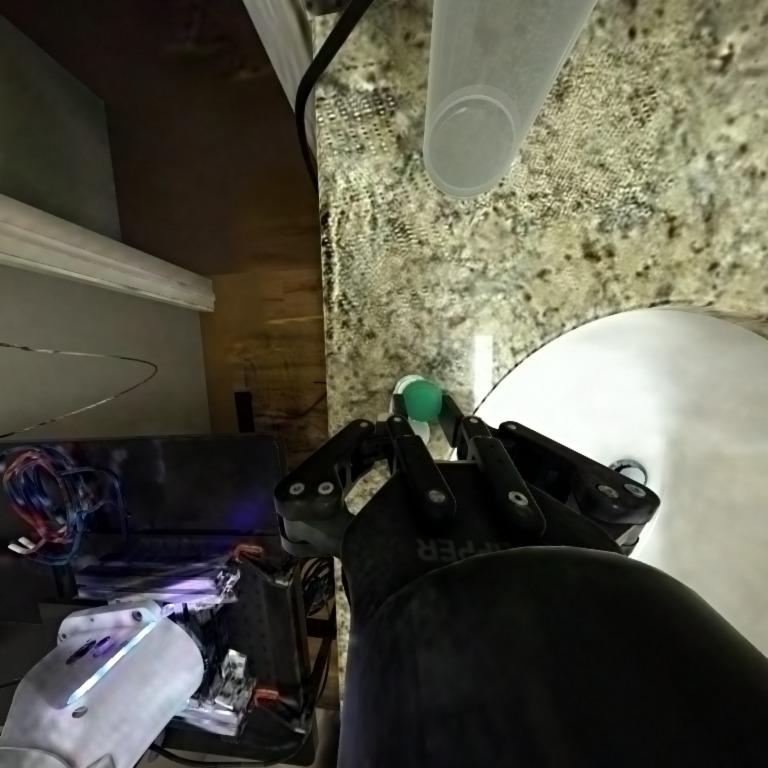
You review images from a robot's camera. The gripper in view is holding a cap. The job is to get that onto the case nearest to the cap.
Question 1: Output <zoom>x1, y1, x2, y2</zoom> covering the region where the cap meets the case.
<zoom>360, 360, 460, 460</zoom>
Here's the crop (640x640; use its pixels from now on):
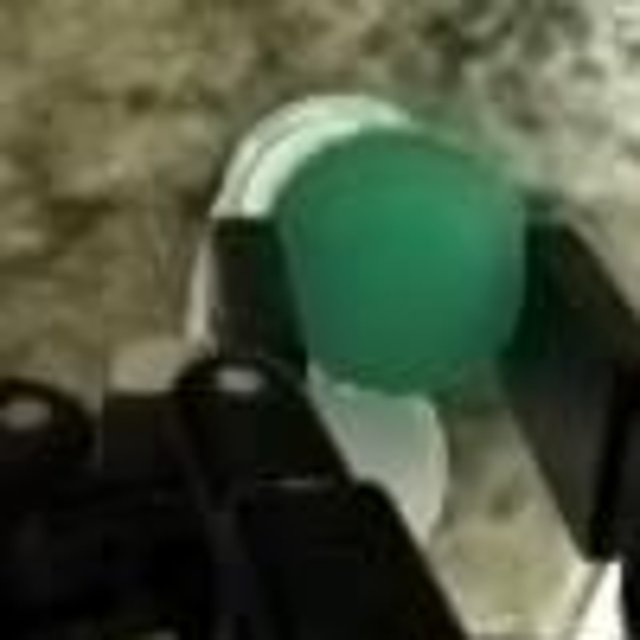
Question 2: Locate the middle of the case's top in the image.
[339, 219]
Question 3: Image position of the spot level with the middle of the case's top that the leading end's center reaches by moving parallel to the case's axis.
[386, 247]
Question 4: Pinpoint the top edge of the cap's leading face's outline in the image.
[393, 123]
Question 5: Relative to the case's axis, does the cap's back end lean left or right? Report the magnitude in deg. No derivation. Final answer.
4° right
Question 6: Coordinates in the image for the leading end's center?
[389, 255]
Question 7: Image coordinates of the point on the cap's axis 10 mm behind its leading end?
[399, 279]
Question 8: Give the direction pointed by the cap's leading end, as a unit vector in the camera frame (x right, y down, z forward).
[0.04, -0.21, 0.98]
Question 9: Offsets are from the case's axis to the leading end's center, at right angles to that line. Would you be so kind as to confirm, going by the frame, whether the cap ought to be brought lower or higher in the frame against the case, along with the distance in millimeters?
Higher, 3.4 mm
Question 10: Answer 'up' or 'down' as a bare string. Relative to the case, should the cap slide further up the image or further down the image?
up
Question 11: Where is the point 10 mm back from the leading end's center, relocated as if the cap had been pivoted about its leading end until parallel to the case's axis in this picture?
[393, 270]
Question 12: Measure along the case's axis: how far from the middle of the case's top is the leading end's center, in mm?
Hard to tell when looking along the axis: probably 0 to 19 mm. A look from the side would help.
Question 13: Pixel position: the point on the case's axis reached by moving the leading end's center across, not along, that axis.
[340, 226]
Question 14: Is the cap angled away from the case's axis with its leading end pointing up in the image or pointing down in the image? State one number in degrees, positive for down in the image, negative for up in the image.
-6
